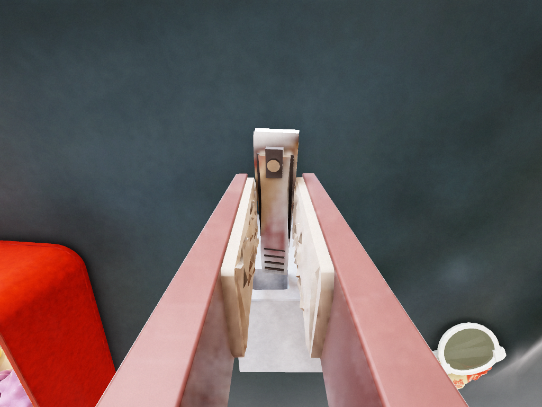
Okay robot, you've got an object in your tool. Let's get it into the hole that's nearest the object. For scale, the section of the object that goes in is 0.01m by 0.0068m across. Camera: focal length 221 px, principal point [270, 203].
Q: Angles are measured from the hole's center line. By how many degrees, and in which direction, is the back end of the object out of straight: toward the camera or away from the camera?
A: 15°, toward the camera
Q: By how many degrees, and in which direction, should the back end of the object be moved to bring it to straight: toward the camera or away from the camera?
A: 15°, away from the camera
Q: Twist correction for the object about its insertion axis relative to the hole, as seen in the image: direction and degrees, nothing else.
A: counterclockwise 8°
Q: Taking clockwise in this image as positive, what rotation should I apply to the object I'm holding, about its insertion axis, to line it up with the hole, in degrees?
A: -8°
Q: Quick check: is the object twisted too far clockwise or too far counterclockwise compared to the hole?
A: clockwise
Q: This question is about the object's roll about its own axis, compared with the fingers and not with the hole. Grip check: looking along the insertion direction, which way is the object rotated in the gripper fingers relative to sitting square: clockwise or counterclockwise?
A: Clockwise
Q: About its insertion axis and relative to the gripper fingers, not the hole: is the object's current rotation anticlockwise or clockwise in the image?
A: clockwise
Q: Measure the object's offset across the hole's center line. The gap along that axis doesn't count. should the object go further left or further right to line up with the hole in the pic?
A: further left
